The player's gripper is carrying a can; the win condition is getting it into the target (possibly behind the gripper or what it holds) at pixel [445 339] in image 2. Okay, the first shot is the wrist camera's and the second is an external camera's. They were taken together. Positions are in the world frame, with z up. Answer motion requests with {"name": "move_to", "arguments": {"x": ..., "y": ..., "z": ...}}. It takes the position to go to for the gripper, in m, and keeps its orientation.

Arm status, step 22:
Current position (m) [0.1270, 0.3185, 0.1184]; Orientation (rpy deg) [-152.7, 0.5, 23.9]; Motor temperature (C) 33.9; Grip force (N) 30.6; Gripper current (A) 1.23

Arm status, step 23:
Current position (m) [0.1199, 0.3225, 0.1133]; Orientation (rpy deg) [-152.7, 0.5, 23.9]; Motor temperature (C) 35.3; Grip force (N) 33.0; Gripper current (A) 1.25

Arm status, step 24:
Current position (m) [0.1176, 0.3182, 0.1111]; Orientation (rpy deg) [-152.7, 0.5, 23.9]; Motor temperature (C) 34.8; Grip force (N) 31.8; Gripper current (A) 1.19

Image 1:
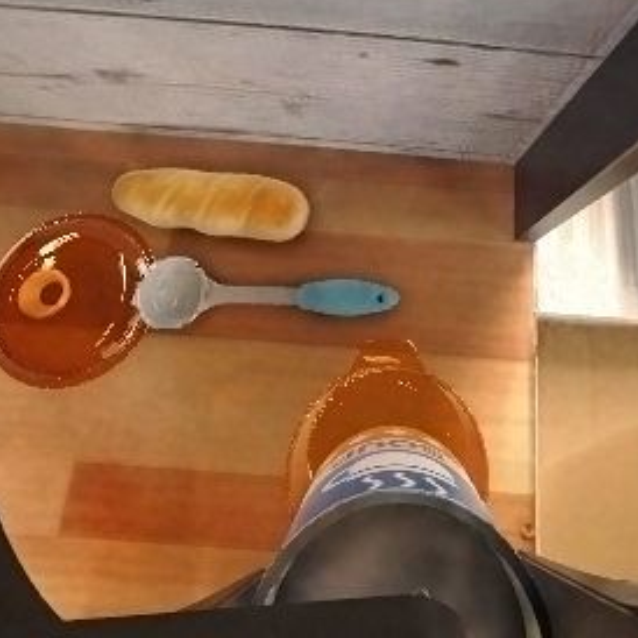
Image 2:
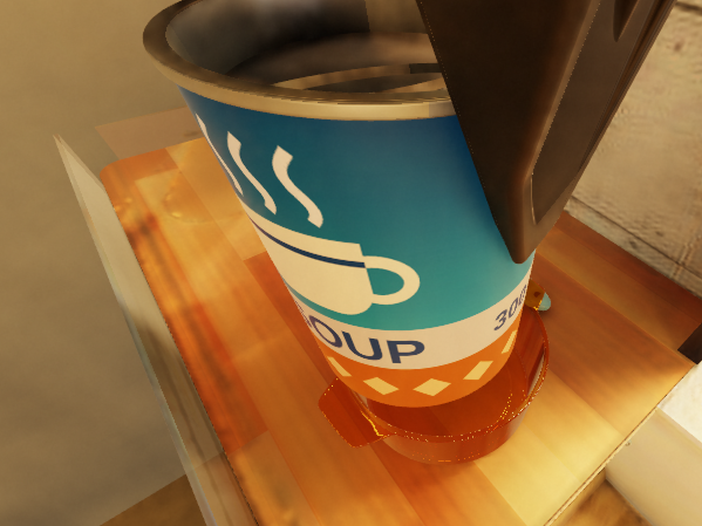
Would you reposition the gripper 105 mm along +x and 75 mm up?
{"name": "move_to", "arguments": {"x": 0.2226, "y": 0.3182, "z": 0.1861}}
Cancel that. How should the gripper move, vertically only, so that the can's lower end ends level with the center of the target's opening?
{"name": "move_to", "arguments": {"x": 0.1176, "y": 0.3182, "z": 0.0882}}
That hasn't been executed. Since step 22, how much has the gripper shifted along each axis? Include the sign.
[-0.0094, -0.0003, -0.0073]
